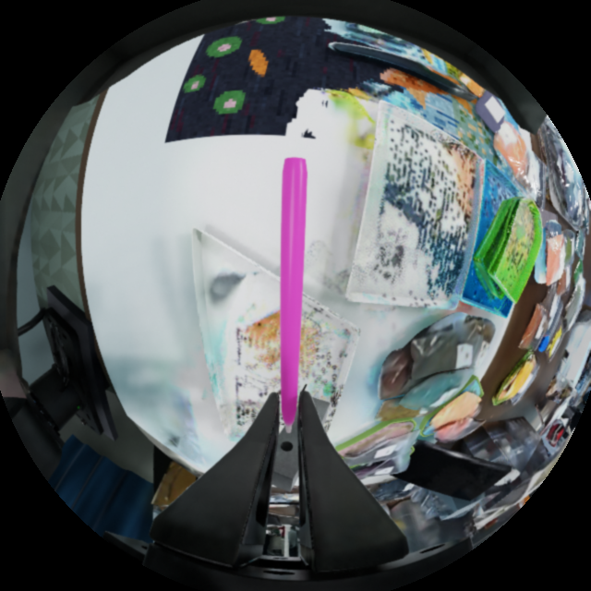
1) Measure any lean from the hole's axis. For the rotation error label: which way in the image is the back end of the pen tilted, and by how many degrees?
Left, 3°

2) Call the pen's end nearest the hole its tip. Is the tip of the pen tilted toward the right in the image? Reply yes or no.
yes

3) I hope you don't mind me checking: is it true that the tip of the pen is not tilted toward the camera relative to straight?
Yes

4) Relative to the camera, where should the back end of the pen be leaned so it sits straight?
Away from the camera

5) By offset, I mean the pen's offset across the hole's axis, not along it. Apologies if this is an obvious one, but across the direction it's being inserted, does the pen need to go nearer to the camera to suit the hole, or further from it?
nearer

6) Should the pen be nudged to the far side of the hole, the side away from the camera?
No

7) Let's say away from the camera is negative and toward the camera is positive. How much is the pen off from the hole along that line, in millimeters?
-4.3 mm
